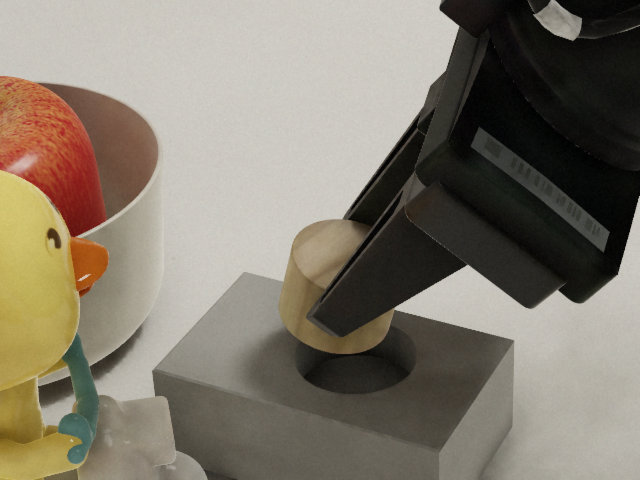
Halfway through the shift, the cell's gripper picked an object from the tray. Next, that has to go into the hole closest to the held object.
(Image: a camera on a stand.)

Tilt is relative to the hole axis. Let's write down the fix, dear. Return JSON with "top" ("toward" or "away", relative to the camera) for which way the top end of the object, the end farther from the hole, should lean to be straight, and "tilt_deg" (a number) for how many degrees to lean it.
{"top": "away", "tilt_deg": 8}
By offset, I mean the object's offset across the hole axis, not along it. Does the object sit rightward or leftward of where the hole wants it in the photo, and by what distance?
Leftward, 5.5 mm
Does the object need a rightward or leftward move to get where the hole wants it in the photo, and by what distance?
Rightward, 5.5 mm
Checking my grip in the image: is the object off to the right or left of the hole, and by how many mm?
Left, 5.5 mm
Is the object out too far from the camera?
Yes
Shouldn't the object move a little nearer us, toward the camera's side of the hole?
Yes
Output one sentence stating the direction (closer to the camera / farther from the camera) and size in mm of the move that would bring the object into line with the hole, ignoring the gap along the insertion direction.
Move it 3.6 mm closer to the camera.
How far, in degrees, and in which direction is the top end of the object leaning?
13° to the right
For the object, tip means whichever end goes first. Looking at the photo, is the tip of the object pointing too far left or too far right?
It's pointing too far left.
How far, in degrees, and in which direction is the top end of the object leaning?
13° to the right
